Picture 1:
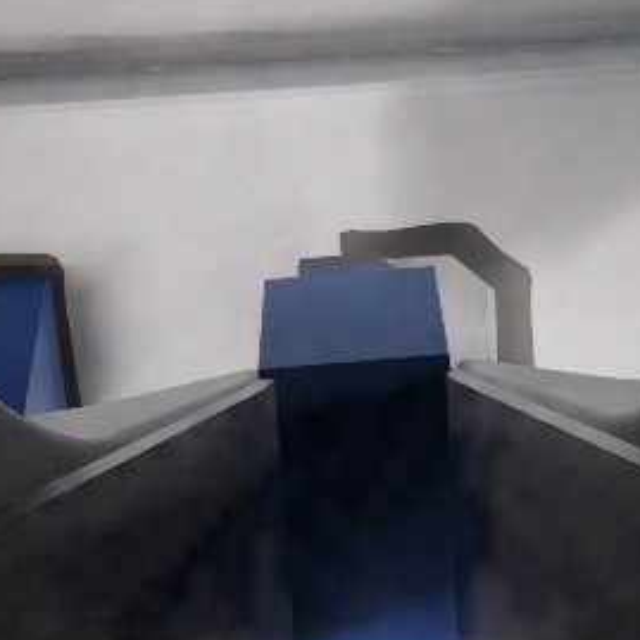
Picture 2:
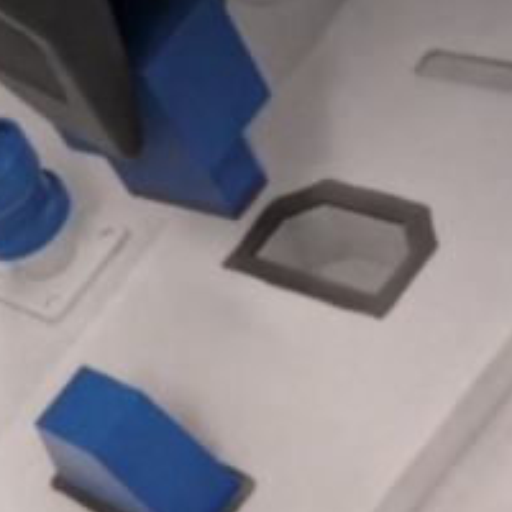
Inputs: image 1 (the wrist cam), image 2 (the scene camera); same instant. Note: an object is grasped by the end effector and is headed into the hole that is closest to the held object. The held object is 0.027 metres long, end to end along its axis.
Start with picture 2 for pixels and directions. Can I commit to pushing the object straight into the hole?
Not yet. Move the object 9.5 mm right and 3.1 mm to the near side. Then guide it straight in.
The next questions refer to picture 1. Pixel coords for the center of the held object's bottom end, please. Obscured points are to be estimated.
(361, 357)
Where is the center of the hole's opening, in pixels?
(439, 356)
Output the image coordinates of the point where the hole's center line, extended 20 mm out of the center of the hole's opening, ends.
(452, 462)
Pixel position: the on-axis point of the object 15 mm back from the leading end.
(365, 439)
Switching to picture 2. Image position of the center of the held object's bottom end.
(202, 182)
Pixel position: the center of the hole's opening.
(335, 242)
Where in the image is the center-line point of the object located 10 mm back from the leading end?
(166, 125)
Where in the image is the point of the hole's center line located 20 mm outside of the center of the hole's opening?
(277, 133)
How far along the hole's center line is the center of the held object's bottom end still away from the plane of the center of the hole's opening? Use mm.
16.5 mm
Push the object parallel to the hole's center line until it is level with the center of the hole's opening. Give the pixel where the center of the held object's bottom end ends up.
(252, 266)
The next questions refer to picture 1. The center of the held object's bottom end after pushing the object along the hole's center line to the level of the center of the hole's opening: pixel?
(358, 277)
